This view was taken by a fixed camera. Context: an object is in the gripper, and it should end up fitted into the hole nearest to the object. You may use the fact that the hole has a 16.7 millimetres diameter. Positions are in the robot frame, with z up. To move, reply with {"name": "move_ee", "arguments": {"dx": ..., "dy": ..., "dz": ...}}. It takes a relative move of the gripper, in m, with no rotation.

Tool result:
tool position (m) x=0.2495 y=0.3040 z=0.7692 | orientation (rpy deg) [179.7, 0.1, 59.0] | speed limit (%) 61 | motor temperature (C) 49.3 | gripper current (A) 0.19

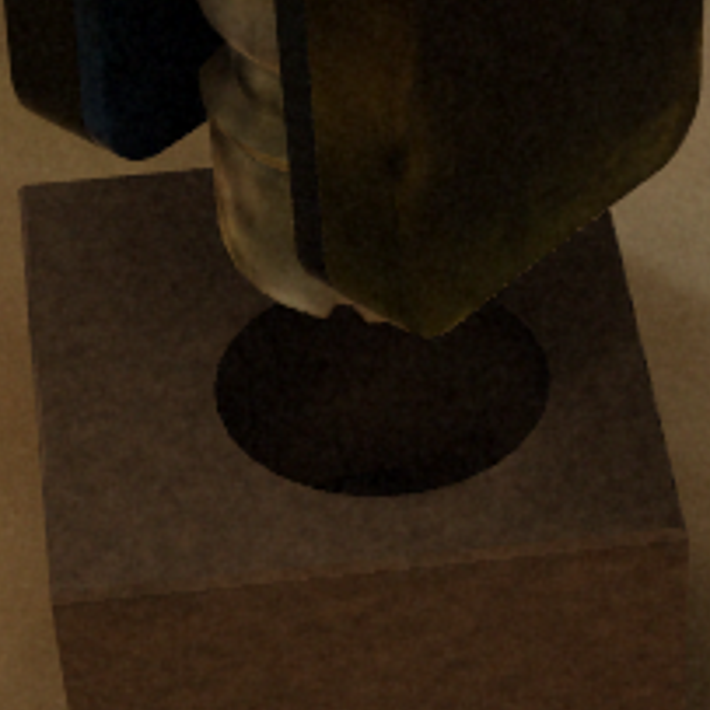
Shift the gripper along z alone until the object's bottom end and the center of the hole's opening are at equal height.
{"name": "move_ee", "arguments": {"dx": 0.0000, "dy": 0.0000, "dz": -0.0076}}

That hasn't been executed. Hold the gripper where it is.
{"name": "move_ee", "arguments": {"dx": 0.0000, "dy": 0.0000, "dz": 0.0000}}
